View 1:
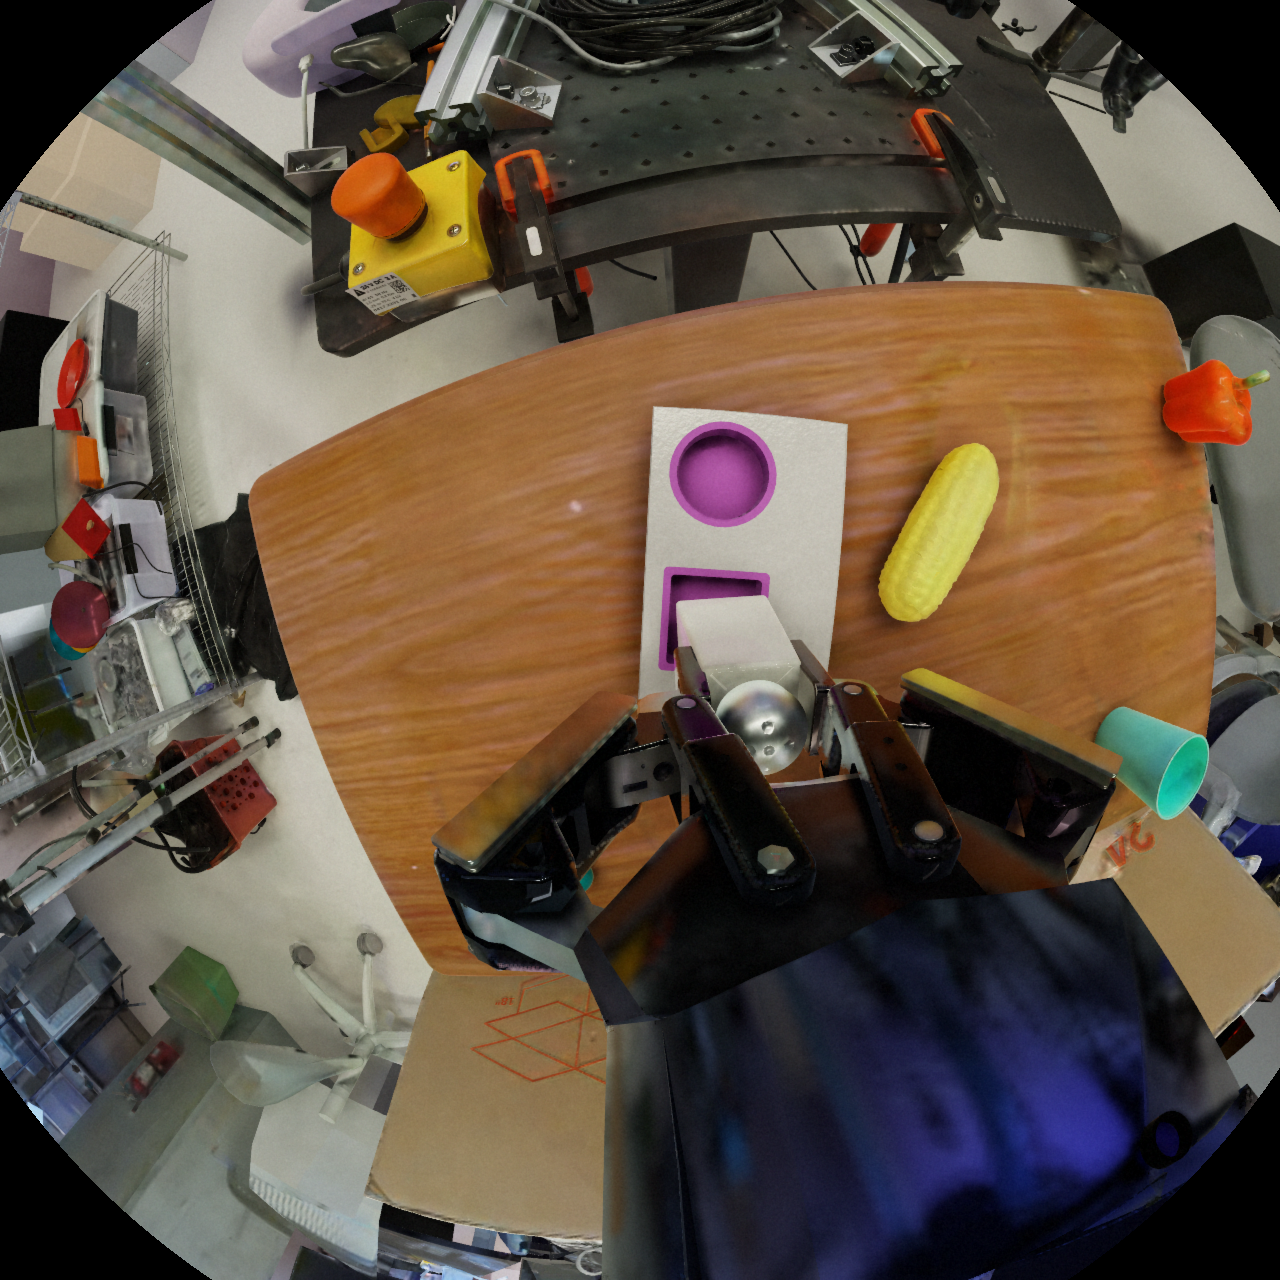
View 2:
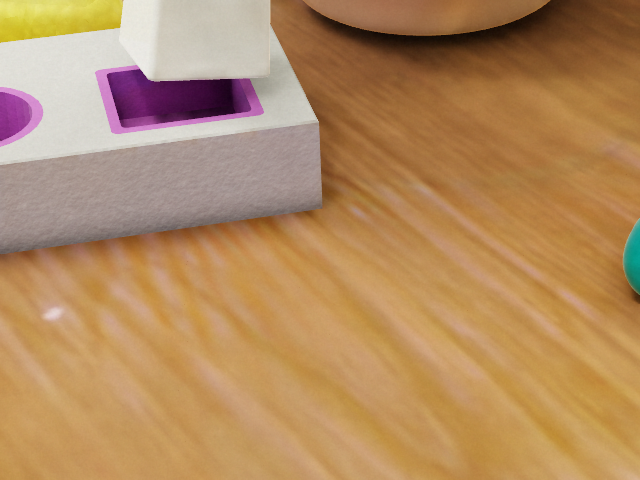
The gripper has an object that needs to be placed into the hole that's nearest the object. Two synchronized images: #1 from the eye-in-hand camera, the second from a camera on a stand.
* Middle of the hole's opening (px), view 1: x=713, y=622
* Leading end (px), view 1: x=722, y=640
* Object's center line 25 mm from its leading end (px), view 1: x=733, y=666
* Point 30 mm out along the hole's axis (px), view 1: x=719, y=638
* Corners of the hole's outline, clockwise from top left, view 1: x=671, y=574, x=762, y=580, x=754, y=668, x=665, y=663
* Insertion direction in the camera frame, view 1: [0.07, -0.21, 0.97]
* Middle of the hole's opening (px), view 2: x=177, y=91
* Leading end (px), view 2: x=193, y=59
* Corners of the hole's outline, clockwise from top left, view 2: x=105, y=73, x=229, y=57, x=252, y=111, x=121, y=128
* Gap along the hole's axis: 7.6 mm
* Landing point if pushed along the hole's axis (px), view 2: x=195, y=84
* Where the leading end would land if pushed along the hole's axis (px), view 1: x=721, y=636

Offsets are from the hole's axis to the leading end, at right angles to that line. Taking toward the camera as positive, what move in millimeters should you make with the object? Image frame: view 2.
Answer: 4.0 mm

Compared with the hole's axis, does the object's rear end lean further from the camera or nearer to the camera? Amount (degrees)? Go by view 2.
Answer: 6° further

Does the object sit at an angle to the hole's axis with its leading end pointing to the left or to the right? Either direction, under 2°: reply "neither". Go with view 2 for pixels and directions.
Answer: Left

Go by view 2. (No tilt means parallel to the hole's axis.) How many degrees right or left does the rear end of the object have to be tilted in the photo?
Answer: 8° left.

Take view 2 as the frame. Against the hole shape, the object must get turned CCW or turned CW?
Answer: CW

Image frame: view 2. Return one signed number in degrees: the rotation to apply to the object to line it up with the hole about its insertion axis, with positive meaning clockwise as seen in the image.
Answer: 7

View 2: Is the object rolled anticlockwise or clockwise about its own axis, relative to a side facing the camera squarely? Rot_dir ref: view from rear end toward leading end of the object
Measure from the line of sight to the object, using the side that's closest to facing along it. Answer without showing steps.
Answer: Anticlockwise

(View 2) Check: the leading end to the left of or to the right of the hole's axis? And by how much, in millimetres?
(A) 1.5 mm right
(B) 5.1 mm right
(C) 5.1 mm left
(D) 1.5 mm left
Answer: B

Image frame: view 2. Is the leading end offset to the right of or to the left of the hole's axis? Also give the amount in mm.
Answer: 5.1 mm right

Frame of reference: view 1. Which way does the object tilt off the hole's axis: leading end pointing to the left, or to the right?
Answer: Left

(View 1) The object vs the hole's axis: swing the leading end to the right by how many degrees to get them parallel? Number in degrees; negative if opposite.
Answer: 5
